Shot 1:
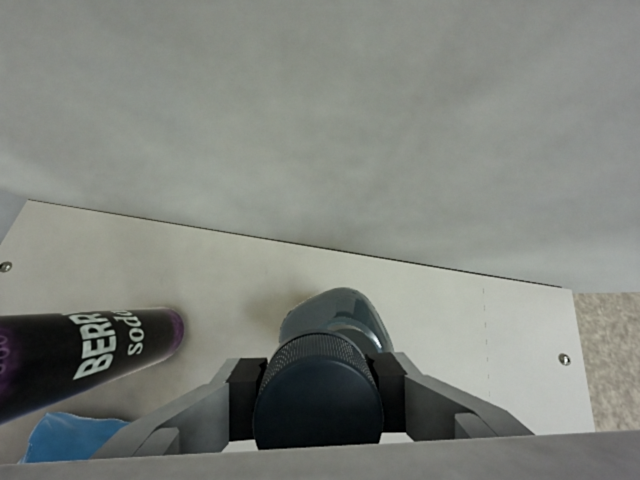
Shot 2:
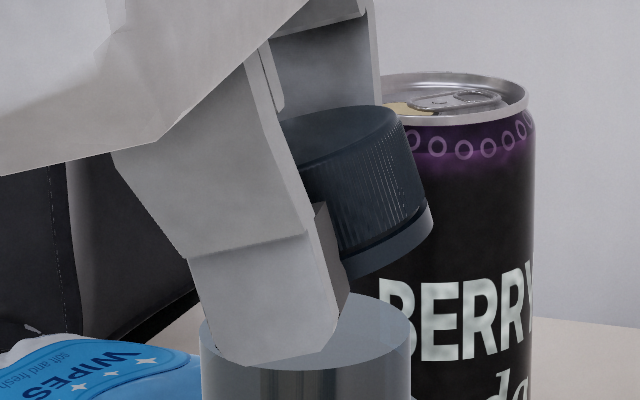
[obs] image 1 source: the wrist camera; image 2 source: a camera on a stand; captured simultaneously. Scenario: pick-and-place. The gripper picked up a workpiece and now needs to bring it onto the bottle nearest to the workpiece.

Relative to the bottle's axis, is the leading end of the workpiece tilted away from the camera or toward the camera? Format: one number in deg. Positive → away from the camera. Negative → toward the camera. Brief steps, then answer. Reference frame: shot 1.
If it were straight, the workpiece would be seen about 18° from end-on
It's seen about 33° from end-on
Its tail end leans 33 - 18 = 15° away from the camera, so its leading end points toward the camera
So: -15

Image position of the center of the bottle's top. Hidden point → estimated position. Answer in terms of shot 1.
x=348, y=371

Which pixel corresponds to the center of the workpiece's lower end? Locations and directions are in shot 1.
x=317, y=380

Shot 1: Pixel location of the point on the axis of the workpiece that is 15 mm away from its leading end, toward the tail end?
x=318, y=413

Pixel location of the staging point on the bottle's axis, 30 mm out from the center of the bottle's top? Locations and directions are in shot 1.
x=366, y=407

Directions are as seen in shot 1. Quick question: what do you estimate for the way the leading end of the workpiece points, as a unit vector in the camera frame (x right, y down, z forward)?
[-0.04, 0.01, 1.00]

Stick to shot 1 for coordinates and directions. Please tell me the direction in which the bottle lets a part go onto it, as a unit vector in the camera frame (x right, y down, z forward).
[-0.03, 0.28, 0.96]

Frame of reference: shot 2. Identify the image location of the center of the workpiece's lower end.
x=316, y=254

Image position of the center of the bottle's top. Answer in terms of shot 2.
x=304, y=327

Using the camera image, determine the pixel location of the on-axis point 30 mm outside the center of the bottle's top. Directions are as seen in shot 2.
x=299, y=139

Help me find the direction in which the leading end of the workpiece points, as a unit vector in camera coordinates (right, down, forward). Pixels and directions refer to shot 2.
[0.29, 0.93, 0.25]

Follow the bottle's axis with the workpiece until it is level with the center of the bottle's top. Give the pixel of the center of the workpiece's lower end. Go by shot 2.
x=317, y=296

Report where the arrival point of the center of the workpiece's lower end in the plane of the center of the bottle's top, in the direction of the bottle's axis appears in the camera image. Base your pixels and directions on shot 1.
x=316, y=374

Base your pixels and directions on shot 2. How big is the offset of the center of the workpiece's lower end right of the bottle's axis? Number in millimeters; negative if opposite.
2.1

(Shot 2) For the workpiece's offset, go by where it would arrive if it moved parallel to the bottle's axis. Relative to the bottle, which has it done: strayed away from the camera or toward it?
away

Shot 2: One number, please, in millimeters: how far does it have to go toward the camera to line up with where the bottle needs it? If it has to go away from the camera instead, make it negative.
+13.0 mm
